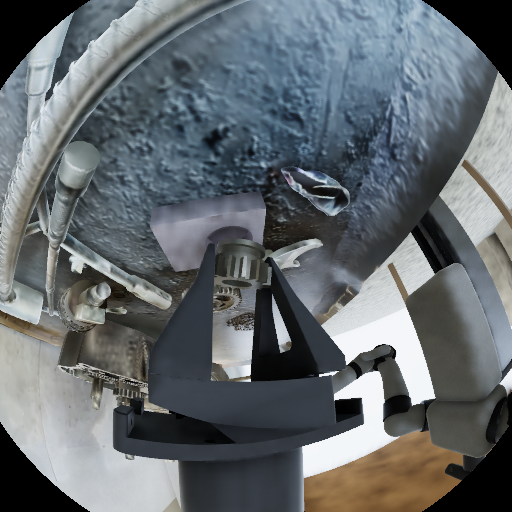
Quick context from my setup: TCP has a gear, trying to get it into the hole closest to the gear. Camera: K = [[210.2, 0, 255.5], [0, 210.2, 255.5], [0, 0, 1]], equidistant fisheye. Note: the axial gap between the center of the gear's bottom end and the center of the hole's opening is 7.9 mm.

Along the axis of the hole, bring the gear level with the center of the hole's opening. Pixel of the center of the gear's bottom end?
(239, 238)
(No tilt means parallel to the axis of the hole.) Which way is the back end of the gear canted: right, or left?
It's canted left.
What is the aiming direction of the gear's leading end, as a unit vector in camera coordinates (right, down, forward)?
[0.10, -0.94, 0.33]
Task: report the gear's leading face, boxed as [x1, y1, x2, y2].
[217, 238, 265, 256]
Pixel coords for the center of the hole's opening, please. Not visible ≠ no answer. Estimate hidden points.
(229, 242)
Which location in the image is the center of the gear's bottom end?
(241, 248)
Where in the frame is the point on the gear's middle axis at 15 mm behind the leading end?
(238, 272)
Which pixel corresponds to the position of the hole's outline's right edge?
(252, 237)
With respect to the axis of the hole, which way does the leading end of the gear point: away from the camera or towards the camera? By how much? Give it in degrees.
13 degrees towards
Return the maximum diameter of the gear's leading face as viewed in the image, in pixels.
49
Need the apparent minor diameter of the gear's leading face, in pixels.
18
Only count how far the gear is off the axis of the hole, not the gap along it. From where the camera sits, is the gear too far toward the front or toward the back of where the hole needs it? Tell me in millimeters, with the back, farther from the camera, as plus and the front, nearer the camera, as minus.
-1.7 mm
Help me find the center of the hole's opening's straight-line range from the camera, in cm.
13.5 cm
